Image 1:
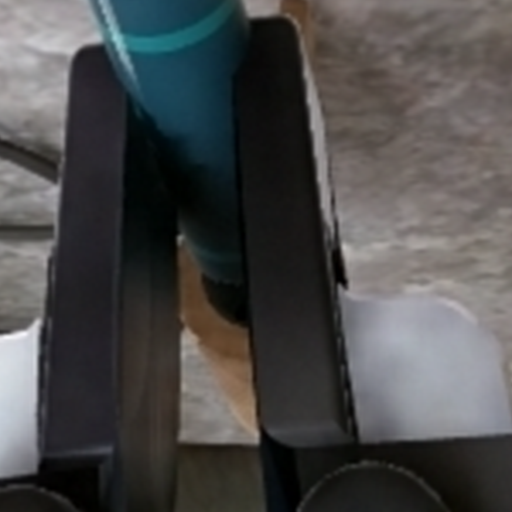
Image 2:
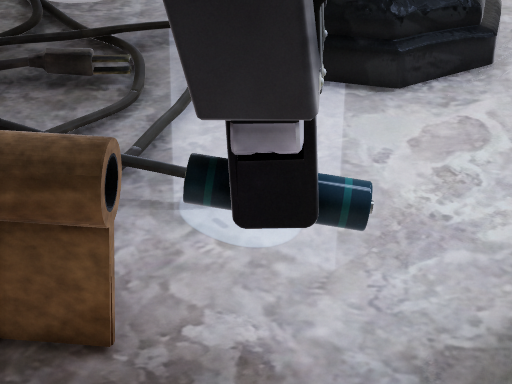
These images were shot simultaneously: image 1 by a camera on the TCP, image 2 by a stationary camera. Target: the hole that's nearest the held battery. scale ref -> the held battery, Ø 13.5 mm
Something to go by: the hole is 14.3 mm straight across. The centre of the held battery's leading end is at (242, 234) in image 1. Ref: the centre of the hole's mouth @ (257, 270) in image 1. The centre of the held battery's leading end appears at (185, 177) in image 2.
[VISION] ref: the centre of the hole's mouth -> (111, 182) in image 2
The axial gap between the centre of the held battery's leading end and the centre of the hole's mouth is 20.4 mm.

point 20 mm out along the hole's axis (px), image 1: (237, 209)
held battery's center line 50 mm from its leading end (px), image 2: (370, 206)
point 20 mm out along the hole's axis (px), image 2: (184, 187)
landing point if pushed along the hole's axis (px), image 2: (110, 172)
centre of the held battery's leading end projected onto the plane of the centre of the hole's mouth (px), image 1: (262, 293)
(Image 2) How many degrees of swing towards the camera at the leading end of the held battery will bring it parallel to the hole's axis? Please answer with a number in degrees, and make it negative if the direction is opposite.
-5
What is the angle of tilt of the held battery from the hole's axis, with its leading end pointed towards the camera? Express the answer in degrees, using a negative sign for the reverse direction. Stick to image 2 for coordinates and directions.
+5
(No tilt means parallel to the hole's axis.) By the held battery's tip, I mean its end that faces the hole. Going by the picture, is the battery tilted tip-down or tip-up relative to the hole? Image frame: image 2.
tip-up
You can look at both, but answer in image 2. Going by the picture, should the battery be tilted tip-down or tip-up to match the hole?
tip-down
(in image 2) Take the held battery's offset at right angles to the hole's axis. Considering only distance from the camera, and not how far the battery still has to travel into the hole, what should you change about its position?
Move it farther from the camera
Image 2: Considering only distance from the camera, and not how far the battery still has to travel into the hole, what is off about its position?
It is too close to the camera
